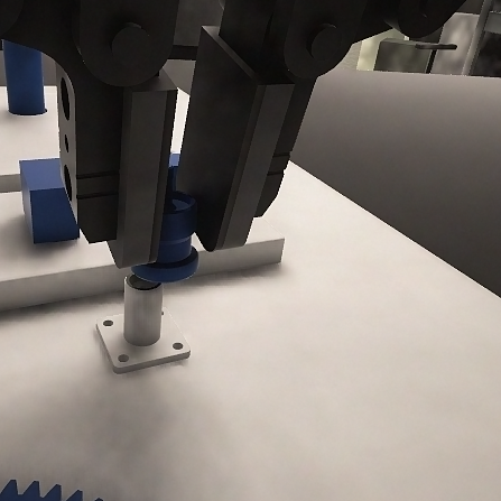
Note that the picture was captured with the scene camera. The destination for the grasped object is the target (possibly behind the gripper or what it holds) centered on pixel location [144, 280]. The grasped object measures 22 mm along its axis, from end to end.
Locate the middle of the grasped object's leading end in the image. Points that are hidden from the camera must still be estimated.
[164, 267]

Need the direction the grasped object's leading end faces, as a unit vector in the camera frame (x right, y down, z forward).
[-0.02, 0.91, 0.41]

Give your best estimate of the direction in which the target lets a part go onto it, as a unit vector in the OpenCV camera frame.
[-0.08, 0.88, 0.47]

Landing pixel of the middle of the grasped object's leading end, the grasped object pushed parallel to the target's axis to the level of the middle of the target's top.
[163, 277]

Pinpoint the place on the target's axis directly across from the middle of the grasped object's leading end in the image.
[144, 269]

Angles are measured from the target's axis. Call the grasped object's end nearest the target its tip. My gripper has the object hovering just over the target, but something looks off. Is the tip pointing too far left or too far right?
Too far right.

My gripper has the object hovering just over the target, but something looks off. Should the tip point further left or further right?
Further left.

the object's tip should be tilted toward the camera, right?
no

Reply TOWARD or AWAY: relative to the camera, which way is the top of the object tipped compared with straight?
AWAY

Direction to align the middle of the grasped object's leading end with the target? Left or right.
left

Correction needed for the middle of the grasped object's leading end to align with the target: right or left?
left
